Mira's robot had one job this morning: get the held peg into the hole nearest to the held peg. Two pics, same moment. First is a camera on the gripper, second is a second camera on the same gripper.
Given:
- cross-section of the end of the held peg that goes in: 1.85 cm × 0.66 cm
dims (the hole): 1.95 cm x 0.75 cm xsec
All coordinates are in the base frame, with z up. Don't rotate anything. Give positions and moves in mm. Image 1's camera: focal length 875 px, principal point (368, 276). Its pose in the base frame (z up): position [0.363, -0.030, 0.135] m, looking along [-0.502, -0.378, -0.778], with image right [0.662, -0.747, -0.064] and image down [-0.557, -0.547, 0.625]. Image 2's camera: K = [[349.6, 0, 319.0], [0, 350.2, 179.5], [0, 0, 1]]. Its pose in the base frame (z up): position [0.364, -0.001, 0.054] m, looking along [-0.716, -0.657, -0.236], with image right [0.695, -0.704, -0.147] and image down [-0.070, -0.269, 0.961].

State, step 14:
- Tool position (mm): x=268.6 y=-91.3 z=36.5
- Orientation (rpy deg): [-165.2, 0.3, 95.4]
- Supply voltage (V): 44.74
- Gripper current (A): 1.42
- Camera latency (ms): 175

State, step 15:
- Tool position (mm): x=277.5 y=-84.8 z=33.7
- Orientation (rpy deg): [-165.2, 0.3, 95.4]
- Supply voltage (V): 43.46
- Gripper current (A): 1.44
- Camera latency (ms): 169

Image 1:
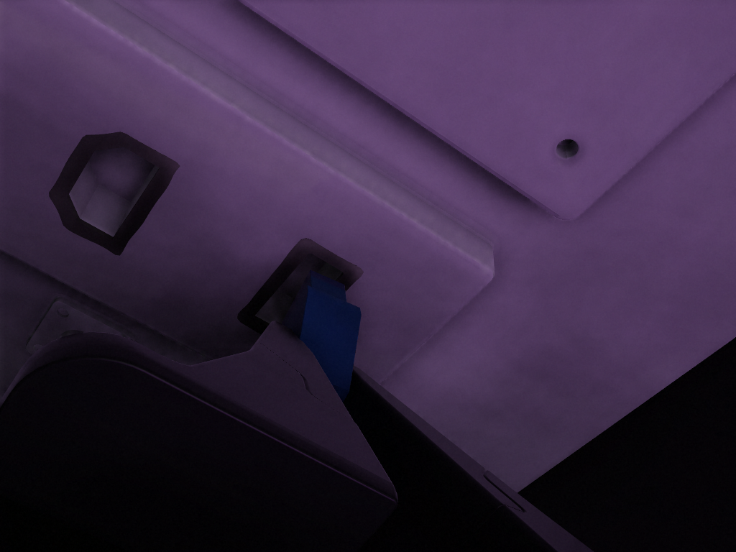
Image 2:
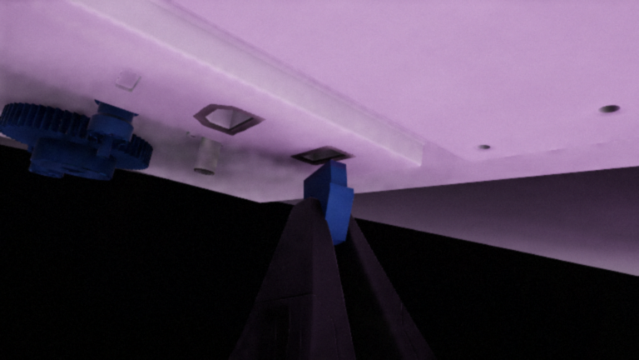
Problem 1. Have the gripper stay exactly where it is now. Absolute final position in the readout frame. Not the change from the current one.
x=277.5 y=-84.8 z=33.7

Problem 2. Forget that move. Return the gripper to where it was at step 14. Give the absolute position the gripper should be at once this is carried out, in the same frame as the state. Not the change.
x=268.6 y=-91.3 z=36.5
